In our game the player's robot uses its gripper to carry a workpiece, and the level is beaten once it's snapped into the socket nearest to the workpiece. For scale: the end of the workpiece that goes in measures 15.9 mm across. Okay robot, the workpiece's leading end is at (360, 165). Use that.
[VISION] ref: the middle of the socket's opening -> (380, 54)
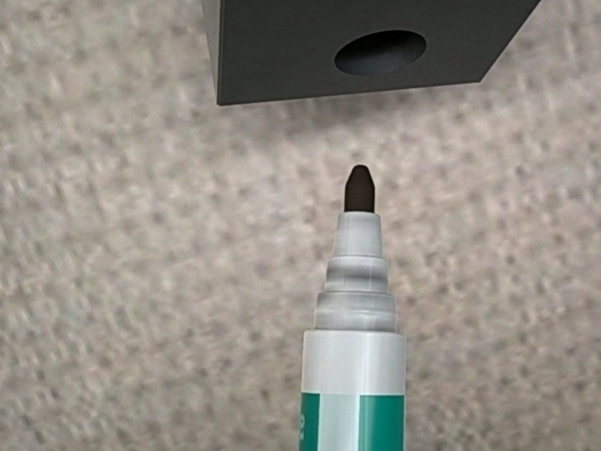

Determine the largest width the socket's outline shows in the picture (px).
94 px
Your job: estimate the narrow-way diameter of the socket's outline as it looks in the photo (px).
41 px
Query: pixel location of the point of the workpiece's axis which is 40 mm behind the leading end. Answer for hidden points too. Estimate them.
(352, 422)
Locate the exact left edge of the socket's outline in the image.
(334, 63)
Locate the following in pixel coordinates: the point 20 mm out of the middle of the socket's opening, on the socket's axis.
(403, 160)
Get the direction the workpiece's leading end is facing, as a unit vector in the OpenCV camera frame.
[0.03, -0.98, 0.21]
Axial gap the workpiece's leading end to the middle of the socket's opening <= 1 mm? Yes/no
No
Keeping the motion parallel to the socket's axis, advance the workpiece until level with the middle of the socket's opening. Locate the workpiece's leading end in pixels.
(337, 48)
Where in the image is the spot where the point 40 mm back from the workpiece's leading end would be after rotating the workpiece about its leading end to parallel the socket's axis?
(410, 417)
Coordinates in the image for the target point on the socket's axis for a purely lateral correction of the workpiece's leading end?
(404, 166)
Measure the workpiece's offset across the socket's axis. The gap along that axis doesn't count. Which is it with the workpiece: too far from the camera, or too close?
Too close to the camera, 5.4 mm.
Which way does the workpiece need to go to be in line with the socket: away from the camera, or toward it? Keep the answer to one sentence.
It needs to go away from the camera.
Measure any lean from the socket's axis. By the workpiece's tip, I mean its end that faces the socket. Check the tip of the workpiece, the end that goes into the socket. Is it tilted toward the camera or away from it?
Toward the camera
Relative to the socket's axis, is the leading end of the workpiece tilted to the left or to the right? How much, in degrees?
Right, 13°
